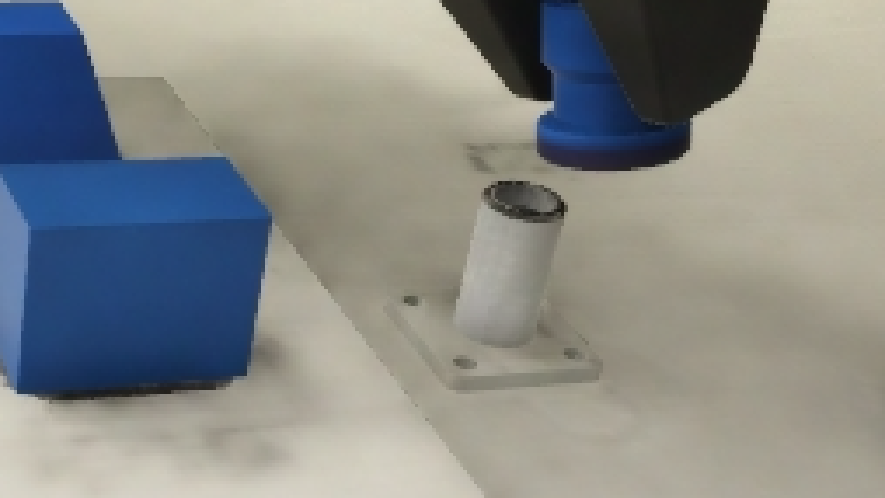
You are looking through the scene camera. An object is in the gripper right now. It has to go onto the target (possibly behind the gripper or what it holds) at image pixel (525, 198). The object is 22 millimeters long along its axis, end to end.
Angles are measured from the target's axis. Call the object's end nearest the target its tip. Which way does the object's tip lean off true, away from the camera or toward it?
Toward

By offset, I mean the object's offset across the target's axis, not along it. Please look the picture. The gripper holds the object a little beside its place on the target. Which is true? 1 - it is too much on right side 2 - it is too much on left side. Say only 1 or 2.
1

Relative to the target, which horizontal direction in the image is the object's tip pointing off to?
Right
